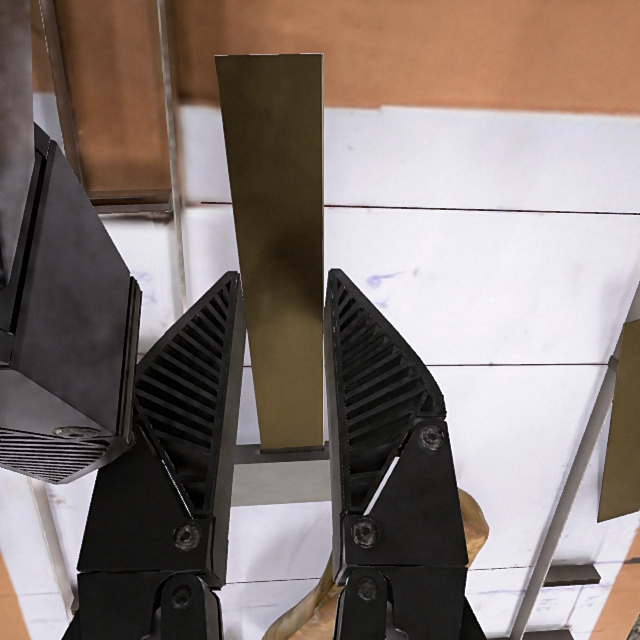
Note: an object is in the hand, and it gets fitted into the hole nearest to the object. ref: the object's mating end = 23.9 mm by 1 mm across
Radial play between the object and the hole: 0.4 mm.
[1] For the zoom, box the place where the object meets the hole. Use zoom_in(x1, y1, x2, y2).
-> zoom_in(190, 270, 420, 500)
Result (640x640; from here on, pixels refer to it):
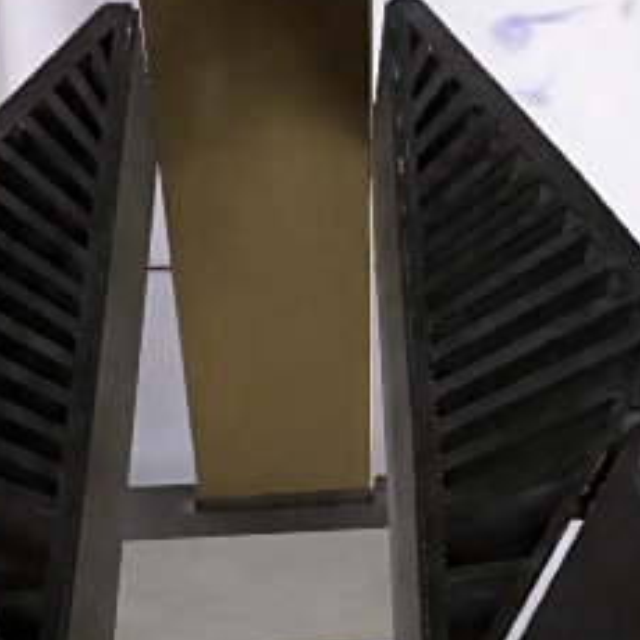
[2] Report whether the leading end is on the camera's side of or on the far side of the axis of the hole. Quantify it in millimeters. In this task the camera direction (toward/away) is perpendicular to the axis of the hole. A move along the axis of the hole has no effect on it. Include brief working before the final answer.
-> Leading end at [286, 490], hole at [284, 501]
Gap along the axis ≈ 2.6 mm
Pushed straight in, it lands at [286, 498]
Its miss has a component of 2.3 px away from the camera
Scale that way ≈ 6.81 px/mm
Offset = 2.3 / 6.81 = 0.3 mm
So: 0.3 mm to the far side
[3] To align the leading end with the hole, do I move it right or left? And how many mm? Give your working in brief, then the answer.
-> Leading end at [286, 490], hole at [284, 501]
Gap along the axis ≈ 2.6 mm
Pushed straight in, it lands at [286, 498]
Its miss has a component of 1.5 px right
Scale that way ≈ 7.3 px/mm
Offset = 1.5 / 7.3 = 0.2 mm
So: 0.2 mm left
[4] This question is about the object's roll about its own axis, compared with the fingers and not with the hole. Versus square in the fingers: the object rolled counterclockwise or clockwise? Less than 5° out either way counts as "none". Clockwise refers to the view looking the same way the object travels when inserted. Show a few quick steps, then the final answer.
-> Across its leading end, its midline runs from [198, 495] to [374, 485]
Square in the fingers, that would run from [198, 492] to [374, 488]
So it's rolled about 2° counterclockwise
So: none
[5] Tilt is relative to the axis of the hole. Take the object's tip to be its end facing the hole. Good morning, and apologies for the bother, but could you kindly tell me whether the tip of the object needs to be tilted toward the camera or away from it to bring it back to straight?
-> Away
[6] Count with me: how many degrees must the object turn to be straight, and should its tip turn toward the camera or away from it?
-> 13 degrees, away from the camera.
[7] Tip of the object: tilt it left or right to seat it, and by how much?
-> Left by 4°
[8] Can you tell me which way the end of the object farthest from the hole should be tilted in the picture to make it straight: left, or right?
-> Right
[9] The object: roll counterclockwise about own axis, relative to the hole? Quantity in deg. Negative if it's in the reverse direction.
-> -1
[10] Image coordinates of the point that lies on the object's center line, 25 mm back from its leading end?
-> [278, 361]
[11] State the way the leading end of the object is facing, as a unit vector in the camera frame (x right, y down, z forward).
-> [0.01, 0.80, 0.60]
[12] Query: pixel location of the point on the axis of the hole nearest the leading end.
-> [284, 492]
